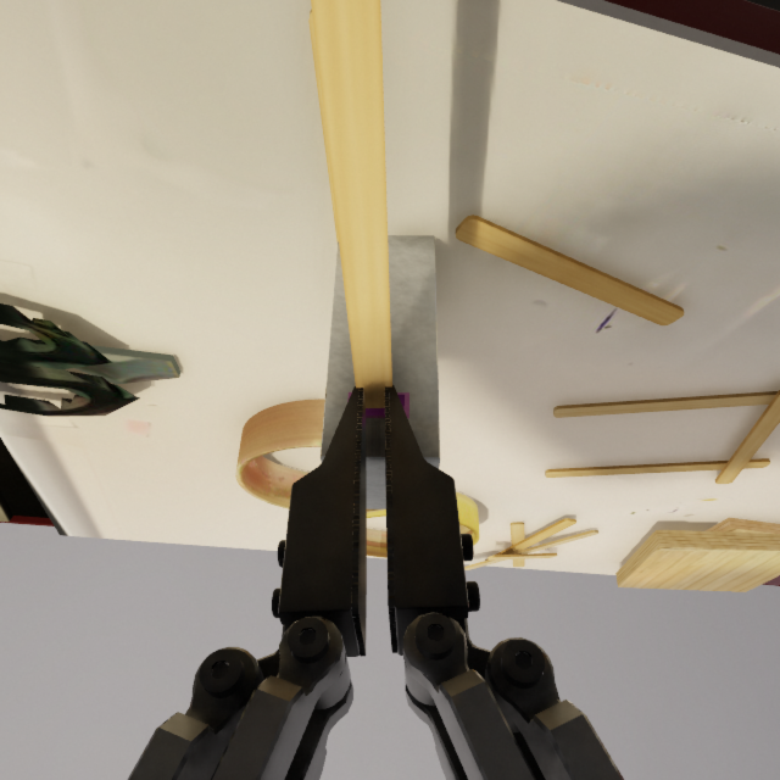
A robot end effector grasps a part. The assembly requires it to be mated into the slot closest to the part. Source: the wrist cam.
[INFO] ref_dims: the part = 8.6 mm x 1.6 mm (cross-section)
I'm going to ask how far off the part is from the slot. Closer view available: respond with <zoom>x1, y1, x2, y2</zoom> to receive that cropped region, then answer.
<zoom>320, 320, 450, 450</zoom>
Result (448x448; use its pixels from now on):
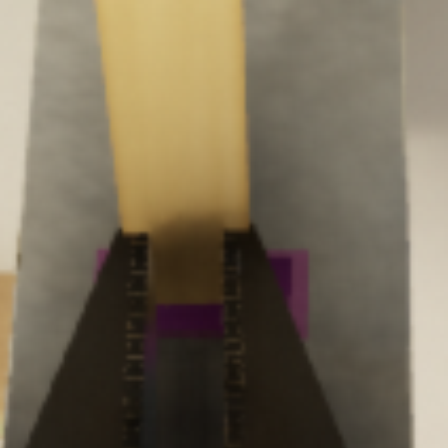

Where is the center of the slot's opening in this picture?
[200, 293]

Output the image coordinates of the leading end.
[191, 294]

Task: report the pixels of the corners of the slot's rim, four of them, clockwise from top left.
[112, 255], [291, 257], [291, 332], [108, 330]

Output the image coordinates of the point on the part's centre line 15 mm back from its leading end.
[182, 170]

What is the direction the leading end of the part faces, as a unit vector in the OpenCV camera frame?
[0.02, 0.57, 0.82]

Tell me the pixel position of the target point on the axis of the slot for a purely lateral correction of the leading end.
[199, 274]

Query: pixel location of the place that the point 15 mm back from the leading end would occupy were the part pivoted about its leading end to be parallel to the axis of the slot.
[183, 184]

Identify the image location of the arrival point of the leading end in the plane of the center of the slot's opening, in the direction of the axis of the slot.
[192, 313]

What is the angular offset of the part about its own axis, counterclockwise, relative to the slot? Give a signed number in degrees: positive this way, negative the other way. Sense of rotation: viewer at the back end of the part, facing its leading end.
2

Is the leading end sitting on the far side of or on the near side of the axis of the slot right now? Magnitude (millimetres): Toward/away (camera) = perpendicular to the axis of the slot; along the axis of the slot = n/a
1.6 mm to the near side

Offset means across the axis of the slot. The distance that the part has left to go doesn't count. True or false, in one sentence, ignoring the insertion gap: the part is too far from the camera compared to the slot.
False, it is not too far from the camera.

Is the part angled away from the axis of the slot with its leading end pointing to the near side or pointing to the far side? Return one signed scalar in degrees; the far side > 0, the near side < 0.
-4

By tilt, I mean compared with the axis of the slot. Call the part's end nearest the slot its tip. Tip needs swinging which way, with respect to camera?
Away from the camera.

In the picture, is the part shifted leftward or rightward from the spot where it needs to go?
It's shifted leftward.

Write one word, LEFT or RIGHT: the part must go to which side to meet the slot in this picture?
RIGHT

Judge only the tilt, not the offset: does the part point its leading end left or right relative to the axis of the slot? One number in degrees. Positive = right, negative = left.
0

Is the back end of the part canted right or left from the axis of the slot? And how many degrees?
0°
